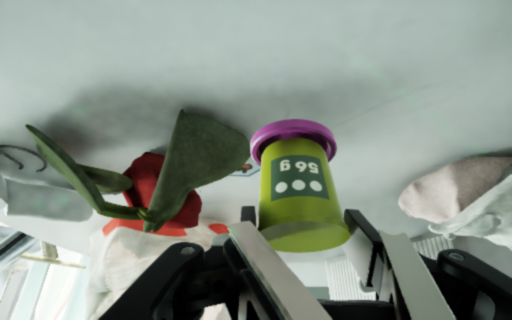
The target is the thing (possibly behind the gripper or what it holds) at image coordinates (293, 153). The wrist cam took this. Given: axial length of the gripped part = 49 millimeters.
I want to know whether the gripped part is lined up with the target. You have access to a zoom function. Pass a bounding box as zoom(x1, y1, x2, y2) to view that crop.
zoom(200, 90, 380, 270)
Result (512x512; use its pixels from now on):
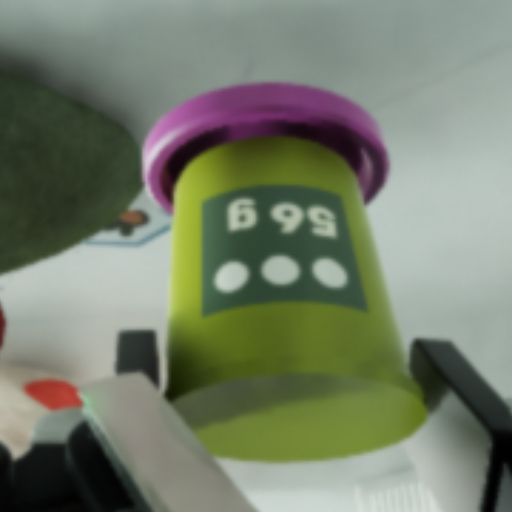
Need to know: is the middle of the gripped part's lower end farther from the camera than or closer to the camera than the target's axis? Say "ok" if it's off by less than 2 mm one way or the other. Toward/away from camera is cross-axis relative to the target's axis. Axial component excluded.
ok
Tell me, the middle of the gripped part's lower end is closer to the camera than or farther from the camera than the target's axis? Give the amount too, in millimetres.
Farther, 0.3 mm
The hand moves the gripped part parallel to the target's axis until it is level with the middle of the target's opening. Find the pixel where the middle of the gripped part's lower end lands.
(264, 182)
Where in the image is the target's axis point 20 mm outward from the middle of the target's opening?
(268, 270)
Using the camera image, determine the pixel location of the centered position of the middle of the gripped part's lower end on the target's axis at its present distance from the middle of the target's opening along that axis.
(265, 187)
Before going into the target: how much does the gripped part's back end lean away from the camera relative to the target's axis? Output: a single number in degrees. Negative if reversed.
-2
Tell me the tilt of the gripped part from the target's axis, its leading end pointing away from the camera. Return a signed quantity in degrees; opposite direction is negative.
+2
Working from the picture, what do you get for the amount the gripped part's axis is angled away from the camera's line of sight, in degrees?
57 deg
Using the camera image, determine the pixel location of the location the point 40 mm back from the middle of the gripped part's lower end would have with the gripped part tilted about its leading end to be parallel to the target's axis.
(272, 376)
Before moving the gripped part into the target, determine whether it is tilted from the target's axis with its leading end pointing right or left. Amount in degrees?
Left, 1 deg
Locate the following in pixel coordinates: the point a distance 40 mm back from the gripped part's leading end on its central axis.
(276, 373)
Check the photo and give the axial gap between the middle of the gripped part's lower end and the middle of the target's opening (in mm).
1.3 mm
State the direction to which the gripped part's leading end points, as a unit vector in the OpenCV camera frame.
[0.01, -0.84, 0.54]
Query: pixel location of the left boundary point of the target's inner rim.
(161, 186)
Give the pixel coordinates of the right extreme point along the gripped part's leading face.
(357, 182)
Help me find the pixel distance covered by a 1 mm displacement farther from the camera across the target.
2.5
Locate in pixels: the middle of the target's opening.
(265, 181)
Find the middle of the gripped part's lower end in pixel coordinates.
(265, 188)
